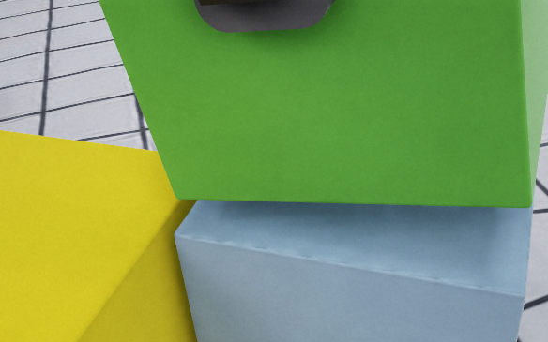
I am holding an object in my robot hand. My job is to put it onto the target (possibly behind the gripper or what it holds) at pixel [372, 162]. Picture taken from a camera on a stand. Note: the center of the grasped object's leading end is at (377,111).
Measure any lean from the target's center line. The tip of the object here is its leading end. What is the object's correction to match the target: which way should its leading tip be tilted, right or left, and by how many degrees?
Left, 10 degrees
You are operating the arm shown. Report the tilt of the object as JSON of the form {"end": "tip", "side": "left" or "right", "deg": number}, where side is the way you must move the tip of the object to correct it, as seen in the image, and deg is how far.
{"end": "tip", "side": "left", "deg": 10}
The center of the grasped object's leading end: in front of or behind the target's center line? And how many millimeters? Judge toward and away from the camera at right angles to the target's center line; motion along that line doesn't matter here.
behind, 3.7 mm
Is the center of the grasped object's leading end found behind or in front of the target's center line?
behind
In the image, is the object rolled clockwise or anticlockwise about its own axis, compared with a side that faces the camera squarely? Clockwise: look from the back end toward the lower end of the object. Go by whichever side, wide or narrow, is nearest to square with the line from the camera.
clockwise
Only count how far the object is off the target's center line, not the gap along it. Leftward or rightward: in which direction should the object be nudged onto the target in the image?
Leftward
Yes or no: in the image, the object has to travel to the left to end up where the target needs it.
Yes
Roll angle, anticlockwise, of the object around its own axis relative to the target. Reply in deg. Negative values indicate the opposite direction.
-1
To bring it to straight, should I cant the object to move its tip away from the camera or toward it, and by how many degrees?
Tip away from the camera, 2°
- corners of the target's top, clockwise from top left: (279,80), (543,103), (527,298), (170,233)
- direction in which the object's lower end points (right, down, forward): [0.26, 0.82, 0.51]
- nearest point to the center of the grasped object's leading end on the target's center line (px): (373,120)
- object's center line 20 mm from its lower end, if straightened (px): (378,28)
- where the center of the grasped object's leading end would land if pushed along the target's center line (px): (377,153)
